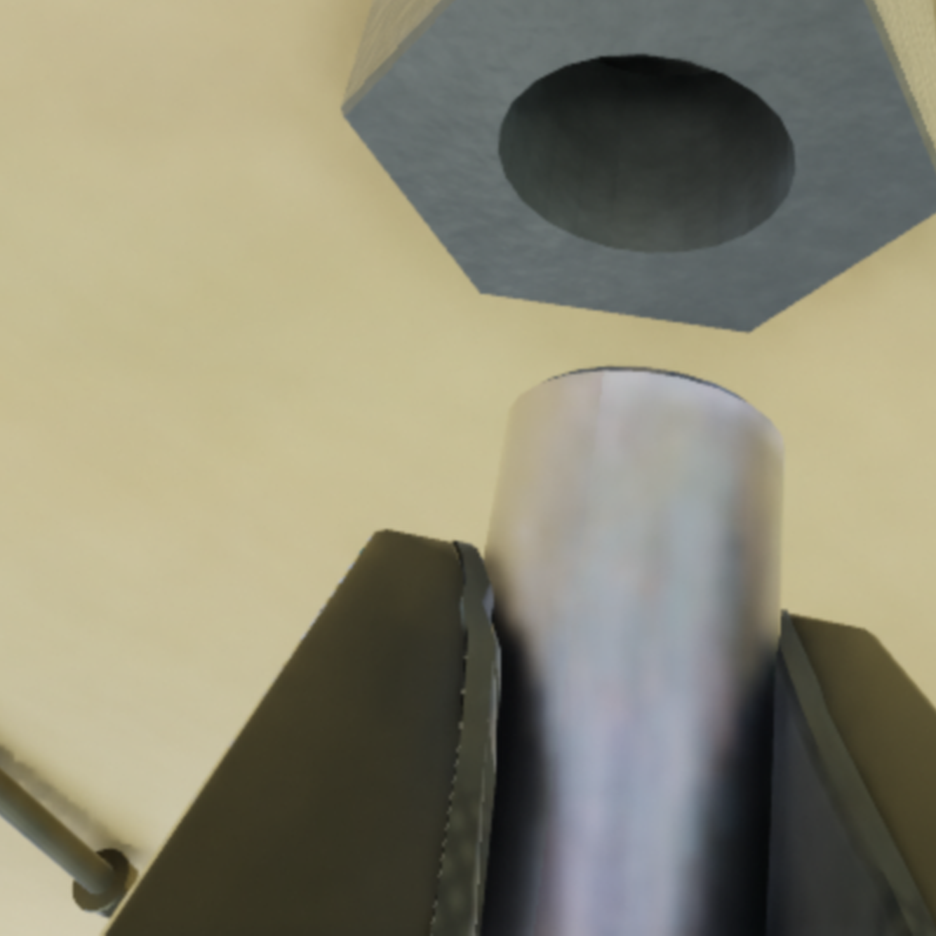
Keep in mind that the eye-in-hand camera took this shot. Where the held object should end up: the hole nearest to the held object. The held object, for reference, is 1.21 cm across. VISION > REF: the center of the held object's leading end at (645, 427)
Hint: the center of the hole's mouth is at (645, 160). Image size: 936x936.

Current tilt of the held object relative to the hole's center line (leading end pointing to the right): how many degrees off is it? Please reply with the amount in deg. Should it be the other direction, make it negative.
1.2
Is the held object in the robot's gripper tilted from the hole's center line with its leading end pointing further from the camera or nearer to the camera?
Nearer
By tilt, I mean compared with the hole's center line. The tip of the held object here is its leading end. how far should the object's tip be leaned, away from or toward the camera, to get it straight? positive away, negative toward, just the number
+4.5°
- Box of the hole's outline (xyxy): [497, 54, 795, 252]
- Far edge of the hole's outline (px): (638, 252)
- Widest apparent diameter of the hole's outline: 299 px
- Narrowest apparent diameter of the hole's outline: 196 px
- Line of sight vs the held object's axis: 63.3°
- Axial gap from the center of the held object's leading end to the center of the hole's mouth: 15 mm
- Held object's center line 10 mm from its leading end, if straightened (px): (628, 656)
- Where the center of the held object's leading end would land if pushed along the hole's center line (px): (665, 162)
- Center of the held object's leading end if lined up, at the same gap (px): (622, 425)
